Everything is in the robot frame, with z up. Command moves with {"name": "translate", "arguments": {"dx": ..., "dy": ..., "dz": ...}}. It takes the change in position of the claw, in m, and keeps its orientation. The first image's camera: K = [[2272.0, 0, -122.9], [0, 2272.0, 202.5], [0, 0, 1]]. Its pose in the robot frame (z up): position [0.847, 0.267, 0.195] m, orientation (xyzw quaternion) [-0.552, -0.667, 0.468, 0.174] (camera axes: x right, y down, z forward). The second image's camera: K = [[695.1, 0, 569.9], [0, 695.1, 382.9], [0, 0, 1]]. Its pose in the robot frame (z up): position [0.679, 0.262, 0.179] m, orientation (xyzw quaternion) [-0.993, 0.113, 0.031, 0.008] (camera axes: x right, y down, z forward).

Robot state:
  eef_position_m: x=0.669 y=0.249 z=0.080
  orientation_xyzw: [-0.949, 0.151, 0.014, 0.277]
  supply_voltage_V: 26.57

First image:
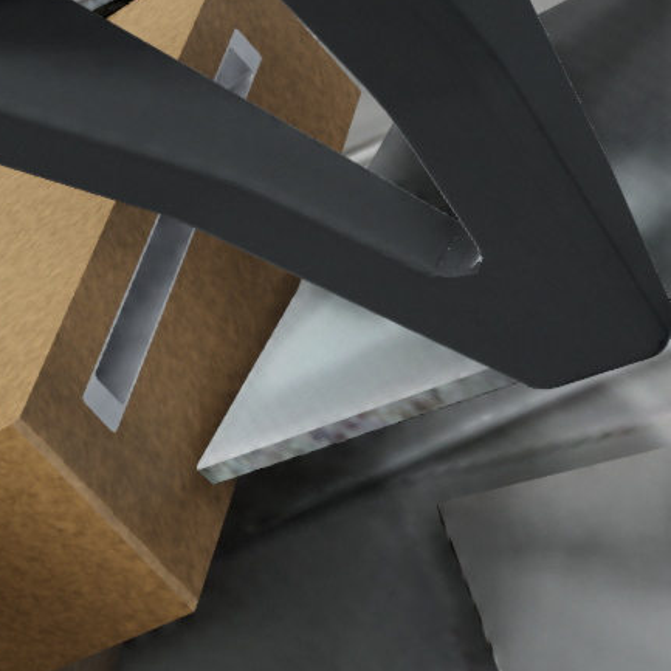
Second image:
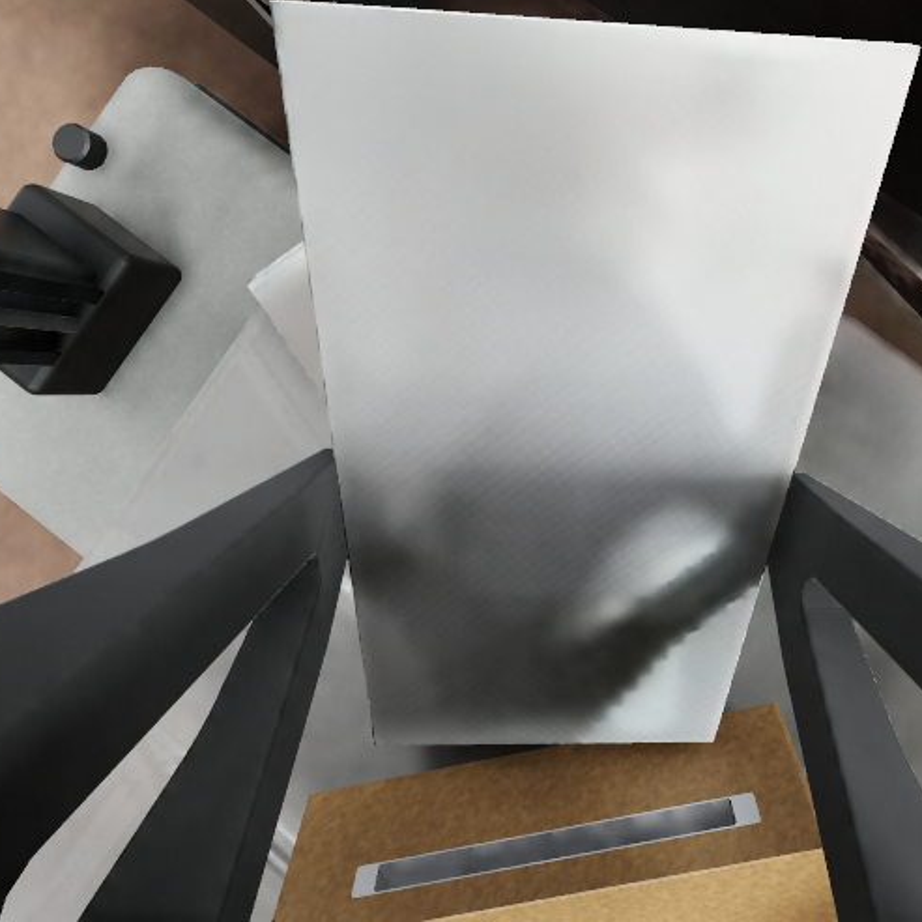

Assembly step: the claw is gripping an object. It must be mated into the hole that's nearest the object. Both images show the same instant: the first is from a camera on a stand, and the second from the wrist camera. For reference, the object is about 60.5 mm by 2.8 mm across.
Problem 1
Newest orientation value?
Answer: [-0.949, 0.151, 0.014, 0.277]

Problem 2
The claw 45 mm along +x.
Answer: {"name": "translate", "arguments": {"dx": 0.045, "dy": 0.000, "dz": 0.000}}

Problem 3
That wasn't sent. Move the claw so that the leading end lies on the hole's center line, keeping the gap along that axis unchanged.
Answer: {"name": "translate", "arguments": {"dx": -0.002, "dy": -0.006, "dz": 0.012}}
